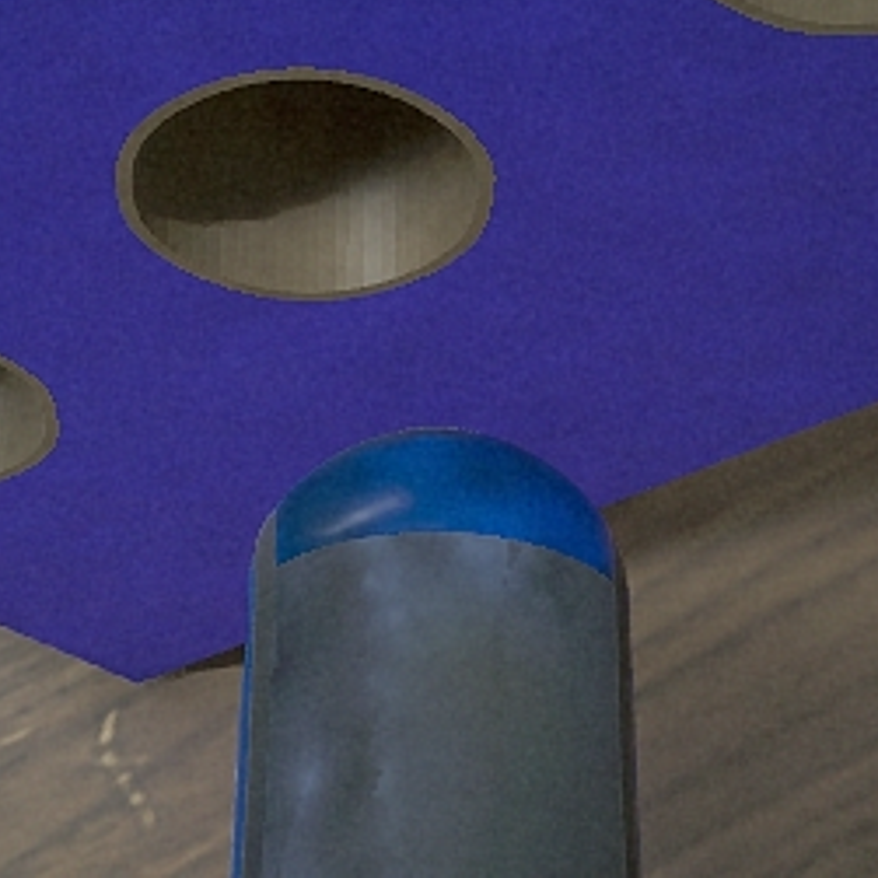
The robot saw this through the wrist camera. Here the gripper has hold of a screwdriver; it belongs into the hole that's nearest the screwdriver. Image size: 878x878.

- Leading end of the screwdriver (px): x=436, y=460
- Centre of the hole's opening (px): x=305, y=193
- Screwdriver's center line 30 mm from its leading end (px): x=436, y=772
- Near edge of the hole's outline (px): x=301, y=78
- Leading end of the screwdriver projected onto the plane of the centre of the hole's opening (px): x=432, y=190
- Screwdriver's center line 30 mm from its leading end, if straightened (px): x=439, y=772
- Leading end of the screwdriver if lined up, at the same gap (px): x=297, y=462
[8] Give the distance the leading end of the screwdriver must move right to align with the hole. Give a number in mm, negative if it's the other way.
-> -12.7
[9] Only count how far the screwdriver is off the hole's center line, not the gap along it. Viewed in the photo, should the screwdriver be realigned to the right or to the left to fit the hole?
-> Left
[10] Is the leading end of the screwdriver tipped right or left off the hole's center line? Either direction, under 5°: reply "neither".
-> neither
